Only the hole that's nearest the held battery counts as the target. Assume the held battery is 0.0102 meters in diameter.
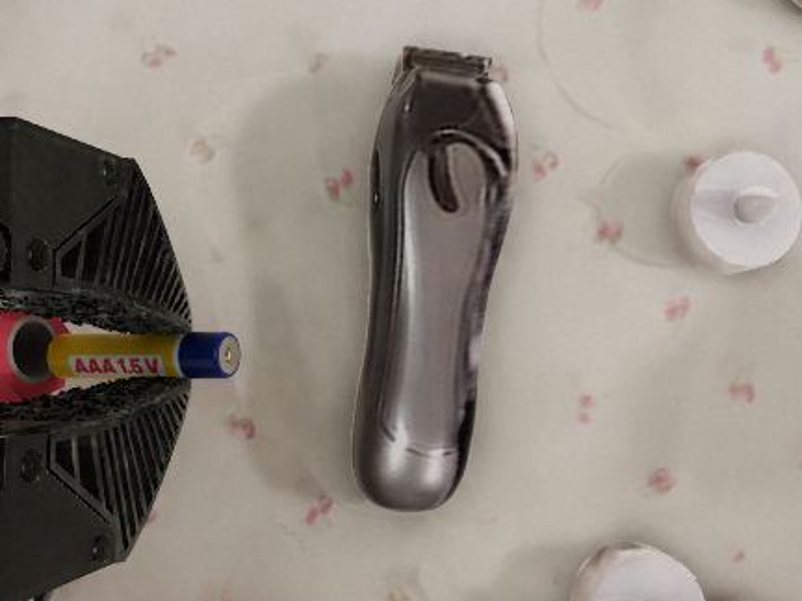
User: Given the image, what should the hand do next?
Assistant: Swing the held battery's tail end 3° up in the image, pivoting on its leading end. Move the held battery 1.9 mm up in the image and 3.7 mm towards the camera. Then slide it straight in.
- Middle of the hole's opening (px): (34, 349)
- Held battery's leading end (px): (61, 355)
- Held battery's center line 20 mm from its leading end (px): (135, 355)
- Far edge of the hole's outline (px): (55, 348)
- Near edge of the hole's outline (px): (12, 351)
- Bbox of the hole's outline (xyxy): [12, 321, 55, 377]
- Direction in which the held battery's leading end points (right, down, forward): [-0.96, 0.03, 0.29]
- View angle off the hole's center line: 47°
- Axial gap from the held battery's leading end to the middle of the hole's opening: 3.9 mm
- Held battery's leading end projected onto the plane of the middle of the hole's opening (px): (47, 357)
